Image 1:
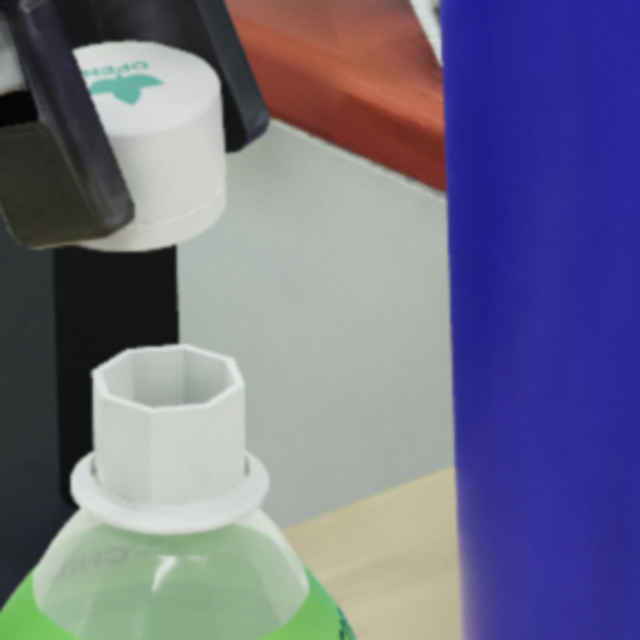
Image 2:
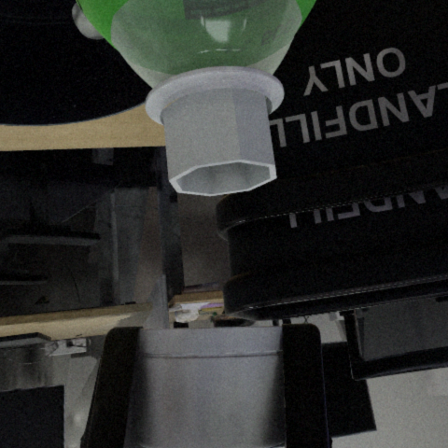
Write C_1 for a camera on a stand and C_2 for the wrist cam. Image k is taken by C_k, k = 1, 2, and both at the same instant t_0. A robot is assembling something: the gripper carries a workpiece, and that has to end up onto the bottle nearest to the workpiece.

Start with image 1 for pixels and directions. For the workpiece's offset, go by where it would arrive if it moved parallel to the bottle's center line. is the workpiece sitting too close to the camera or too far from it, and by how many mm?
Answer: too close to the camera, 2 mm
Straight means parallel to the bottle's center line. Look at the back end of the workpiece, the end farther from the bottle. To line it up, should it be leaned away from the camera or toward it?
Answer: Away
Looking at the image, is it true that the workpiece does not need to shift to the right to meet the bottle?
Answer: No
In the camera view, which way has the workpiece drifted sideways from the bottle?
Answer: To the left
